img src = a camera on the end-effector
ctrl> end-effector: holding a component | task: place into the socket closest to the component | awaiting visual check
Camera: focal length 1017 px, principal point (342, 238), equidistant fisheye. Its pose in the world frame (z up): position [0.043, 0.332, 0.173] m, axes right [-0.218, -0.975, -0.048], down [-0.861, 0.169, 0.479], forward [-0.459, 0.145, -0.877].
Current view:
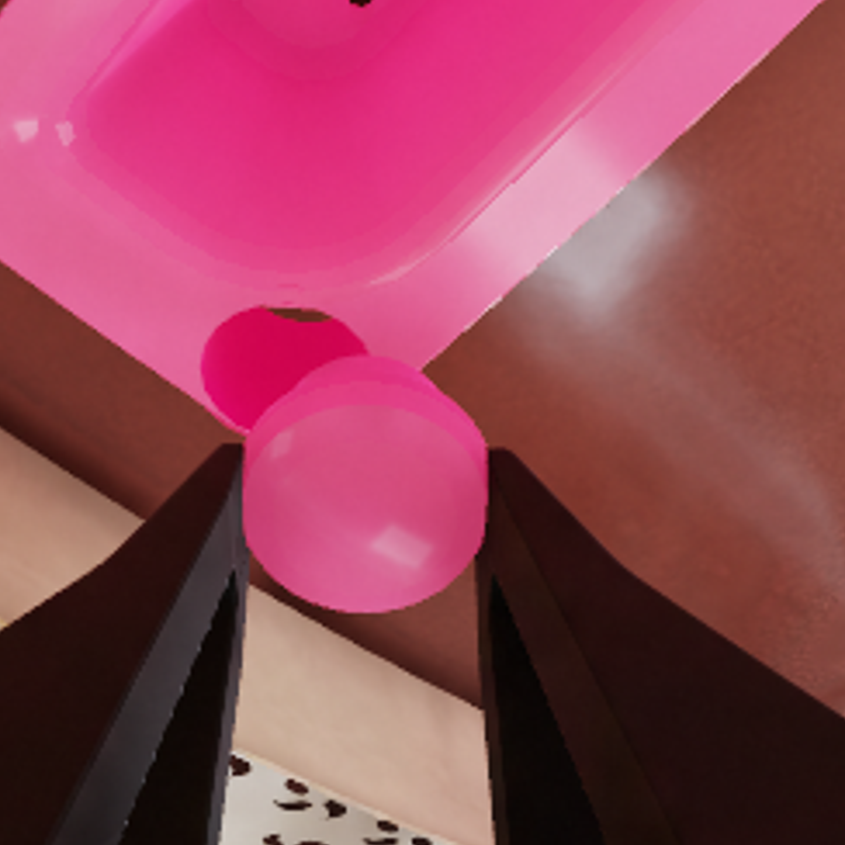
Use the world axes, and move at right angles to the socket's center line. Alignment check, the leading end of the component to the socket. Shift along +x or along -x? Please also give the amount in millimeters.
2.9 mm +x
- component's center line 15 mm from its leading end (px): (364, 492)
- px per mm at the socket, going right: 7.3
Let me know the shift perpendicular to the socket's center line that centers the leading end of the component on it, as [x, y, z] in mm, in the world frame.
[2.9, 10.7, 0.0]
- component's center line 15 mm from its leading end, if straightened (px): (361, 516)
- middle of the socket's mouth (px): (287, 375)
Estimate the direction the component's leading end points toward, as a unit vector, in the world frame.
[-0.22, 0.07, -0.97]
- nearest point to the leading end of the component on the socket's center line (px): (278, 428)
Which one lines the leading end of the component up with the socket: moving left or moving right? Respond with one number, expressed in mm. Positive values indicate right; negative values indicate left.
-11.1
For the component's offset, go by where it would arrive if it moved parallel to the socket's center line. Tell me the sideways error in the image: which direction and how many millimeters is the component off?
Right, 11.1 mm
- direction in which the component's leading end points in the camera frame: [0.03, -0.27, 0.96]
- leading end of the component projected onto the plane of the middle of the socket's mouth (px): (368, 380)
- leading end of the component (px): (365, 434)
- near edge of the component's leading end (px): (375, 355)
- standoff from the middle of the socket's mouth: 11.6 mm
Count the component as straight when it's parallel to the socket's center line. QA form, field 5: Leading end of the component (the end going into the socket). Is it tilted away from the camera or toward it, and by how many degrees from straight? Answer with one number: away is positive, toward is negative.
13°
